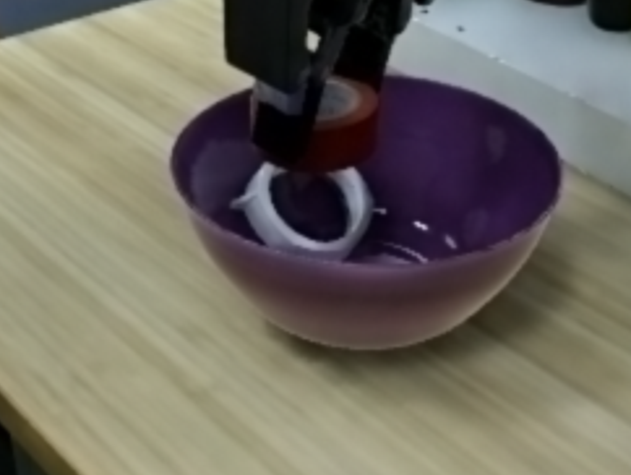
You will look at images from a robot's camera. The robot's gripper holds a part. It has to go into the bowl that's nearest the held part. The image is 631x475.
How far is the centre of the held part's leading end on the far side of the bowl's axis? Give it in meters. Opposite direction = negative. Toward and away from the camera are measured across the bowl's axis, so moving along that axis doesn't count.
0.0061
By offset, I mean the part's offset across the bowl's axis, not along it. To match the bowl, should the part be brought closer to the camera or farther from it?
Closer
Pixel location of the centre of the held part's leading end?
[315, 141]
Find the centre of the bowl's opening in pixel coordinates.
[366, 154]
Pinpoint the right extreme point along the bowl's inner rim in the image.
[558, 160]
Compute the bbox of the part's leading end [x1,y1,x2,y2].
[252, 112, 378, 174]
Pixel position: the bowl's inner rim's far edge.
[366, 73]
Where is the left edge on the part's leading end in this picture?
[252, 141]
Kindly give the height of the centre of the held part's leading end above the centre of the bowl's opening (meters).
0.0017 m
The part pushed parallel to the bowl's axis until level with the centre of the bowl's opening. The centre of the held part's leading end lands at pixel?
[315, 145]
